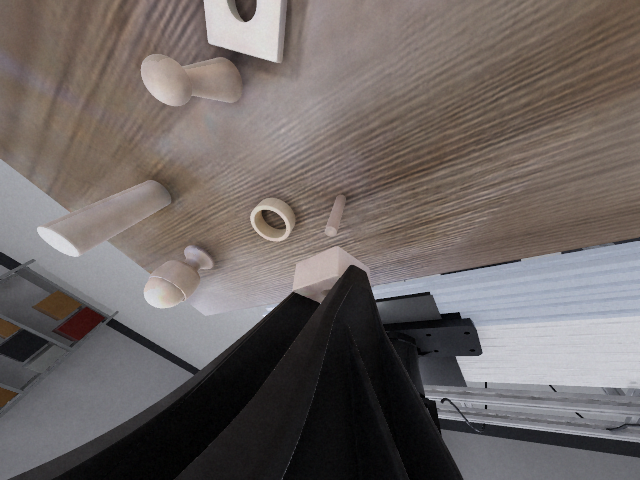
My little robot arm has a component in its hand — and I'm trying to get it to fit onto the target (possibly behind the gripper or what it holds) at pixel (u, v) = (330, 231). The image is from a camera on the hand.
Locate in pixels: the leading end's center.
(332, 266)
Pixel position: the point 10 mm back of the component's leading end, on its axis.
(332, 283)
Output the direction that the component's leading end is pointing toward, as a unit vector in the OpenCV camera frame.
[0.06, -0.81, 0.59]
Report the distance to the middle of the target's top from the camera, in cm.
13.7 cm
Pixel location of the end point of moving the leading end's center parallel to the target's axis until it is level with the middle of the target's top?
(340, 232)
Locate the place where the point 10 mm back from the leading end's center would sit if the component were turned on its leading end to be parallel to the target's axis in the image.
(329, 280)
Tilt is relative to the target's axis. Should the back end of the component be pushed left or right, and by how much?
Left, 11.2°
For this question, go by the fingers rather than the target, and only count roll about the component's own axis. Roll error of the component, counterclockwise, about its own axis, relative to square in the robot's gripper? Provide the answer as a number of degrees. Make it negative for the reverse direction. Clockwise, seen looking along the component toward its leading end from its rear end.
0.4
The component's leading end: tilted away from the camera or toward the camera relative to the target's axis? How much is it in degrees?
Toward, 13.7°
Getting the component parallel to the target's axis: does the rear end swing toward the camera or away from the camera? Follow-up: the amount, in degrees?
Toward, 13.7°
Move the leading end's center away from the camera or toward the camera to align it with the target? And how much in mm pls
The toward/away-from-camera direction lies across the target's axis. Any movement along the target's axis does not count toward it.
Away, 2 mm
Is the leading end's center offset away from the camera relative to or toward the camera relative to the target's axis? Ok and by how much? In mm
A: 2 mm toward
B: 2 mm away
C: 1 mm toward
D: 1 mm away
A
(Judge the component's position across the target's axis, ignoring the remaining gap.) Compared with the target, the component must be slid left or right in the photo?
Left
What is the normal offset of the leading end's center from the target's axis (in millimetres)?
7 mm
